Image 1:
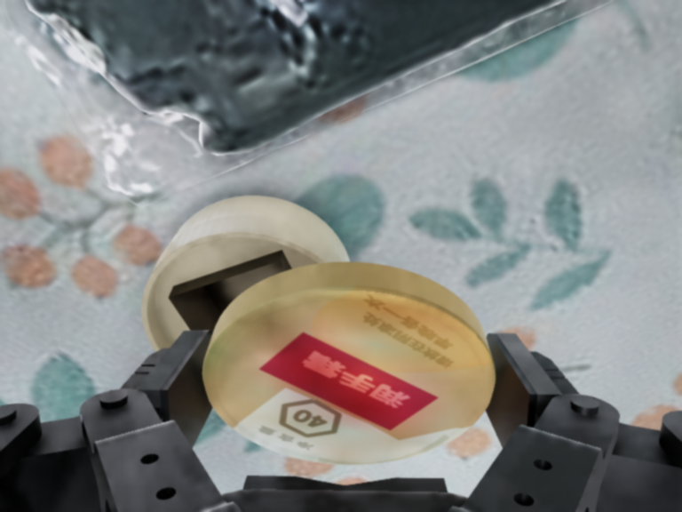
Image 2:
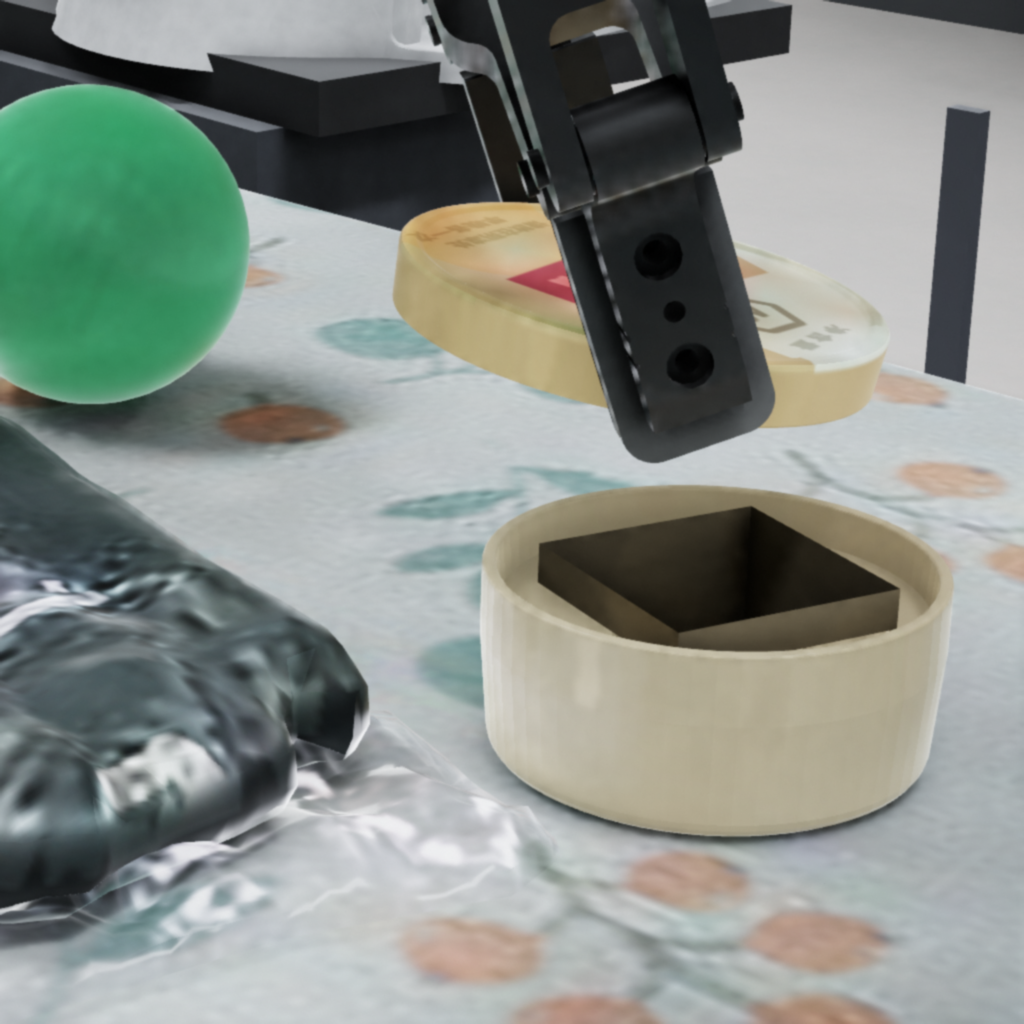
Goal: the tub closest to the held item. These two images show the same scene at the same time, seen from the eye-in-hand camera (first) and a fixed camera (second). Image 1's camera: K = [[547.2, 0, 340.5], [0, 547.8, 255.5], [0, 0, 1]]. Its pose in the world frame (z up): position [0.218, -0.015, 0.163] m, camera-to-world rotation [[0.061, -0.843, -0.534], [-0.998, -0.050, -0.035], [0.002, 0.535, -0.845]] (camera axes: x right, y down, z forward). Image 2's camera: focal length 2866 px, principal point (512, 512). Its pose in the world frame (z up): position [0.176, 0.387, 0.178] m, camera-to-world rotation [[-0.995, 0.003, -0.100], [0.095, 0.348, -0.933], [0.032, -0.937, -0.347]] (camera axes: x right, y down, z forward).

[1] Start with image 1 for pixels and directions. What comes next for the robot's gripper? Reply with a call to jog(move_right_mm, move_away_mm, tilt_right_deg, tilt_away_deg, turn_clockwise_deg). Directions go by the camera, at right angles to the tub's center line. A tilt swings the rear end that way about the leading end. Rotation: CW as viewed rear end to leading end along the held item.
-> jog(-29.6, 11.1, 0, -9, 0)
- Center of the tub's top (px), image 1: (250, 325)
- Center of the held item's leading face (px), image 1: (348, 362)
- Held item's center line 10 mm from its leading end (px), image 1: (348, 393)
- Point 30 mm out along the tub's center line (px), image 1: (235, 397)
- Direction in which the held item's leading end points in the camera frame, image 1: [0.02, -0.66, 0.75]
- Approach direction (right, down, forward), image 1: [0.00, -0.54, 0.84]
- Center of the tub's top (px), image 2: (717, 563)
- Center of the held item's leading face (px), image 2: (632, 339)
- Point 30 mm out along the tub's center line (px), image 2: (729, 365)
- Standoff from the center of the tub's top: 24.6 mm
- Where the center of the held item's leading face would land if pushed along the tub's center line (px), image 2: (625, 492)
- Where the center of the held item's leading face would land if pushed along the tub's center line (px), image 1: (347, 306)
